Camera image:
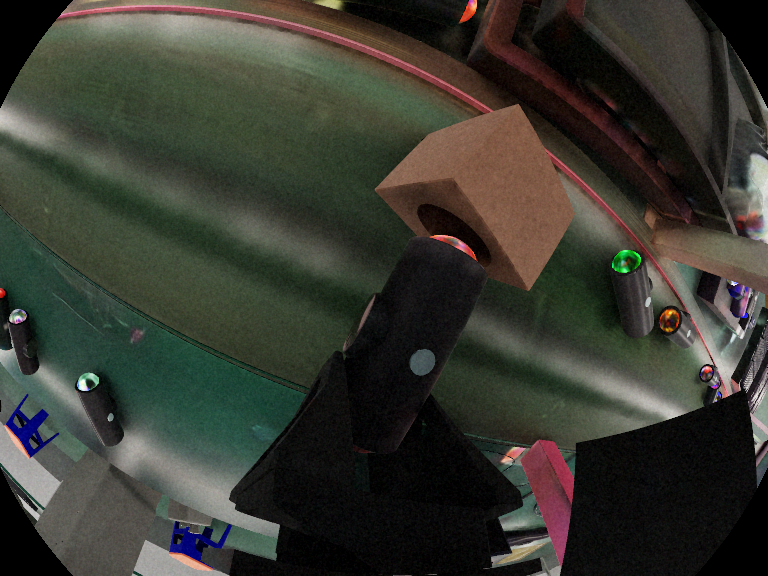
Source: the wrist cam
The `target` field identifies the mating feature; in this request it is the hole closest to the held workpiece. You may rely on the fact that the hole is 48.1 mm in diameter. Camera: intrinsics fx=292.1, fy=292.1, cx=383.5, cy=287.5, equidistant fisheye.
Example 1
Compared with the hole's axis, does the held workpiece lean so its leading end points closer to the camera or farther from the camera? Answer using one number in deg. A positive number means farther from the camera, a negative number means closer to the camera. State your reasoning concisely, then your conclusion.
If it were straight, the held workpiece would be seen about 70° from end-on
It's seen about 69° from end-on
Its tail end leans 70 - 69 = 1° closer to the camera, so its leading end points farther from the camera
Final answer: 1
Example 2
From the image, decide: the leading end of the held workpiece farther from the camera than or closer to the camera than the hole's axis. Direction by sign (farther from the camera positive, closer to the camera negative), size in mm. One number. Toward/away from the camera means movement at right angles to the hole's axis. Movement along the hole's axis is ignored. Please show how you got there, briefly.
Leading end at (456, 241), hole at (453, 236)
Gap along the axis ≈ 2.2 mm
Pushed straight in, it lands at (459, 238)
Its miss has a component of 2.6 px closer to the camera
Scale that way ≈ 0.68 px/mm
Offset = 2.6 / 0.68 = 3.8 mm
Final answer: -3.8
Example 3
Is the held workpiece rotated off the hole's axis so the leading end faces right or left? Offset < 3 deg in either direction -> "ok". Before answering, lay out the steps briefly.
Leading end at (456, 241)
50 mm back along its center line: (412, 330)
If it were straight, that would be at (394, 318)
The difference has a component of 20.7 px right
At about 2.06 px/mm, that's 20.7 / 2.06 = 10.0 mm
Its tail end leans asin(10.0 / 50) = 12° that way, so its leading end points left
Final answer: Left
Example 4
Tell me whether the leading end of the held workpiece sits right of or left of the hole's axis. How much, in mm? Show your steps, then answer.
Leading end at (456, 241), hole at (453, 236)
Gap along the axis ≈ 2.2 mm
Pushed straight in, it lands at (459, 238)
Its miss has a component of 6.1 px right
Scale that way ≈ 1.93 px/mm
Offset = 6.1 / 1.93 = 3.2 mm
Final answer: 3.2 mm right
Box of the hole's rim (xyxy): [417, 203, 491, 267]
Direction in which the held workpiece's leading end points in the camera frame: [0.47, -0.88, 0.10]
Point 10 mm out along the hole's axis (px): (441, 250)
